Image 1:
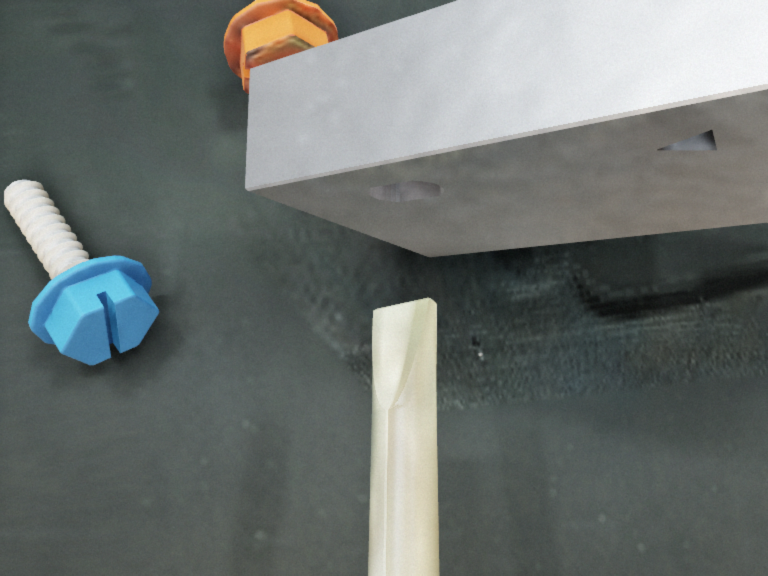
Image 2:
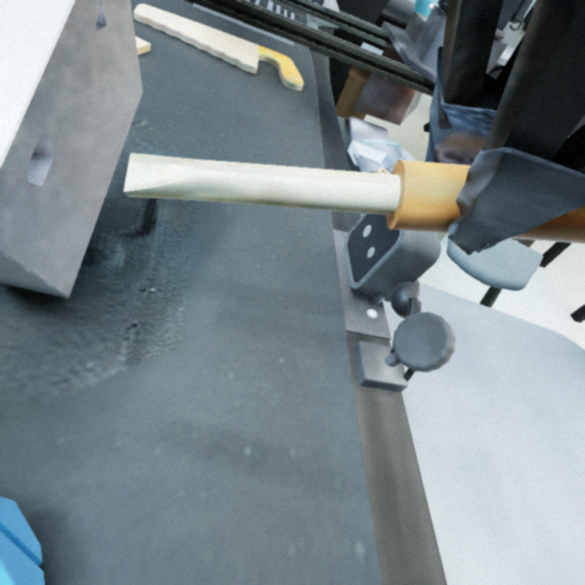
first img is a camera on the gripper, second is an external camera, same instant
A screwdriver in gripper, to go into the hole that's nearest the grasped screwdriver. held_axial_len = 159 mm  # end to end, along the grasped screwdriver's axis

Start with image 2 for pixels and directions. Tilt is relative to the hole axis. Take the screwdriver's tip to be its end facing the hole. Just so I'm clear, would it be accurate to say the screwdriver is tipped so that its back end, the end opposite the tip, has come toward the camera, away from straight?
Yes
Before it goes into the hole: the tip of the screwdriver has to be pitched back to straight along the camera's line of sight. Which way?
Toward the lens
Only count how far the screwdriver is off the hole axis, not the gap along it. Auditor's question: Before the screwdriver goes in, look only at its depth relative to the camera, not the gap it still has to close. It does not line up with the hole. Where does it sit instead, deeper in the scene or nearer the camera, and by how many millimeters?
Nearer the camera, 2.8 mm
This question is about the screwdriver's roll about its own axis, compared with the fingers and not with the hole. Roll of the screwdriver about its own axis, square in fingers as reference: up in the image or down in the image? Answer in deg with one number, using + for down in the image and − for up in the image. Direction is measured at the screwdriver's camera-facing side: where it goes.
30
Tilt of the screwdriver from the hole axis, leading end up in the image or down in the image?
Down
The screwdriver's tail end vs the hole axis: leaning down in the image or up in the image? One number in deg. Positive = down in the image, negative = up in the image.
-12
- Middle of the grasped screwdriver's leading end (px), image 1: (404, 305)
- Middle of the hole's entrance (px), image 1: (405, 191)
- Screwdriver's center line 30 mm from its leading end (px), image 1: (403, 469)
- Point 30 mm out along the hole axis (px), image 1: (405, 341)
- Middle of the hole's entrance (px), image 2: (41, 162)
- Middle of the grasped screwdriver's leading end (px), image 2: (128, 174)
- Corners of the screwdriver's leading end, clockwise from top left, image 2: (129, 152), (133, 158), (126, 197), (122, 191)
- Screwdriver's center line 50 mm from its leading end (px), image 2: (303, 188)
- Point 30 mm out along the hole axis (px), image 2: (150, 194)
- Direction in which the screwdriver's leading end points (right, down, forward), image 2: [-1.00, -0.07, -0.02]
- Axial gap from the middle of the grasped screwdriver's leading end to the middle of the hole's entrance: 23.4 mm
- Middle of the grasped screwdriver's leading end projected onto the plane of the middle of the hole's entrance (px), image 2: (39, 147)
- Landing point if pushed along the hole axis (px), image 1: (405, 184)
